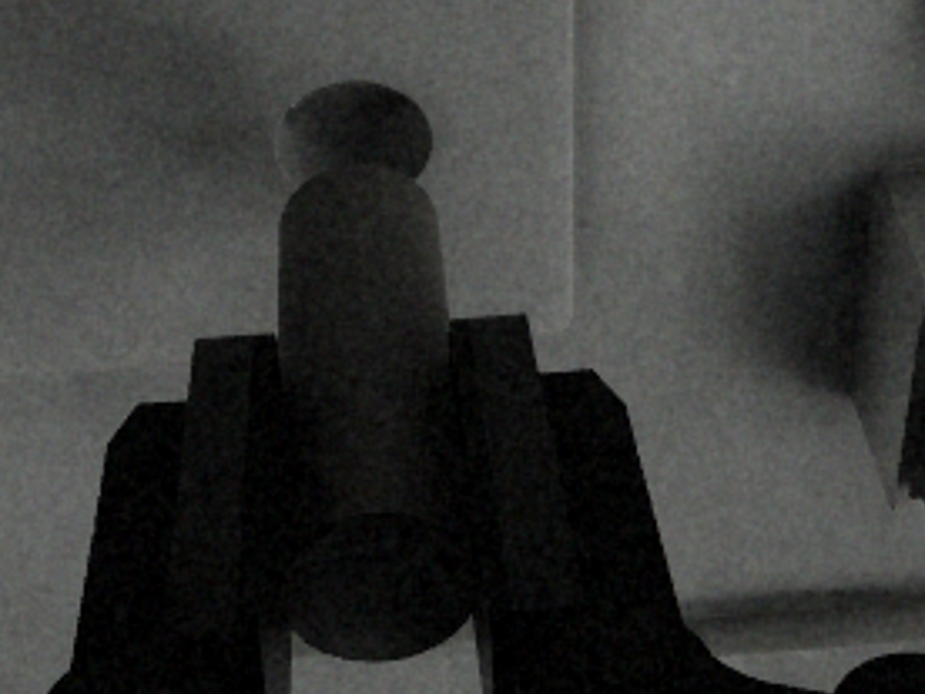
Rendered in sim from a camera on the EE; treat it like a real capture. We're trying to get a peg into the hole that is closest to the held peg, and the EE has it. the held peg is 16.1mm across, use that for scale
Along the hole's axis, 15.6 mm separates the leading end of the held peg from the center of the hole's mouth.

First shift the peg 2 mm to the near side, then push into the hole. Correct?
No. That move goes the wrong way. Swing the peg's rear end 6.2° to the far side, pivoting on its leading end. Move the peg 2 mm to the far side. Then guide it straight in.
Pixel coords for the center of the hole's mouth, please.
(353, 144)
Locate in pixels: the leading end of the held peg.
(359, 228)
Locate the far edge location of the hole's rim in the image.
(357, 204)
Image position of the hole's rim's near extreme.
(349, 82)
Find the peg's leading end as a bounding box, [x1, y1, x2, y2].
[279, 161, 438, 292]
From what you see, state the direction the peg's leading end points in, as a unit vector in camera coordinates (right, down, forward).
[-0.05, -0.49, 0.87]
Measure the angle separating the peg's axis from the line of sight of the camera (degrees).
35.4°
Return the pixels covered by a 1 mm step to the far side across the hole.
7.2
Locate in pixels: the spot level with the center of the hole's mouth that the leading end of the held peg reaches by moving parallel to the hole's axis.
(353, 131)
